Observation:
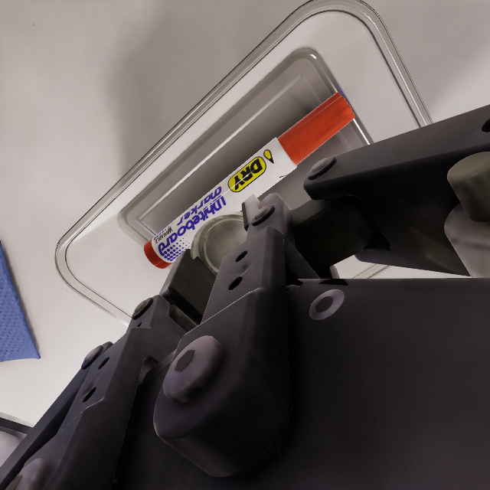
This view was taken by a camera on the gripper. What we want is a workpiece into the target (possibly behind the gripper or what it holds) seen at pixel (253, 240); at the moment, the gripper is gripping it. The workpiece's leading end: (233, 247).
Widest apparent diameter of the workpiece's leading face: 75 px
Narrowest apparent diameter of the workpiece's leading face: 71 px
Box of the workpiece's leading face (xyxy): [196, 210, 270, 282]
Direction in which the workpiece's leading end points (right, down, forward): [0.03, -0.27, 0.96]
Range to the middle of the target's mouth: 14.3 cm
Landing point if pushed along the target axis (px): (233, 239)
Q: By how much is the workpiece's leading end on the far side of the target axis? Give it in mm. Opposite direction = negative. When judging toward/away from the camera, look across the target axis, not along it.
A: -1.3
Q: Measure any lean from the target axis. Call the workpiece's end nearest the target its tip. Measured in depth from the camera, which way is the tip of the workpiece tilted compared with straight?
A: Away from the camera
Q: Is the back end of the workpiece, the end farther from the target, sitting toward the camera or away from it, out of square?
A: Toward the camera
